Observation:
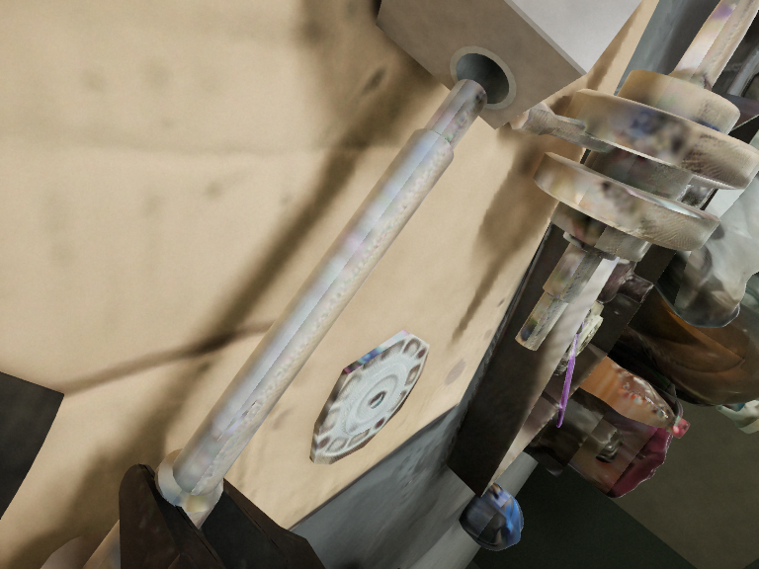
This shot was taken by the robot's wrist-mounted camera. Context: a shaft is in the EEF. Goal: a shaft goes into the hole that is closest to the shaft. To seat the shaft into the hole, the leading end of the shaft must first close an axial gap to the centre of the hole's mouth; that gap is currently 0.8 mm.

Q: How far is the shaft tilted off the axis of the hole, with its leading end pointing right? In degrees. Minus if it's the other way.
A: -1
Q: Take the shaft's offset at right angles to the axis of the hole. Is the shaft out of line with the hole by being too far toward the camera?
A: No
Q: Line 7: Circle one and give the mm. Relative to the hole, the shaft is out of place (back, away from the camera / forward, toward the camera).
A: Back, away from the camera, 7.0 mm
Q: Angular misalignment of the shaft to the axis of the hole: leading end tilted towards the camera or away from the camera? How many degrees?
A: 1 degree away
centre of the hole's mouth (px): (481,80)
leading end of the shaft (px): (470,94)
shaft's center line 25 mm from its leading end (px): (412,175)
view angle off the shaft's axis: 63 degrees
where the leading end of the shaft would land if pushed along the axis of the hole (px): (472,92)
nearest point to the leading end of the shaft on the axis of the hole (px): (479,82)
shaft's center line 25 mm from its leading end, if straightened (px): (410,175)
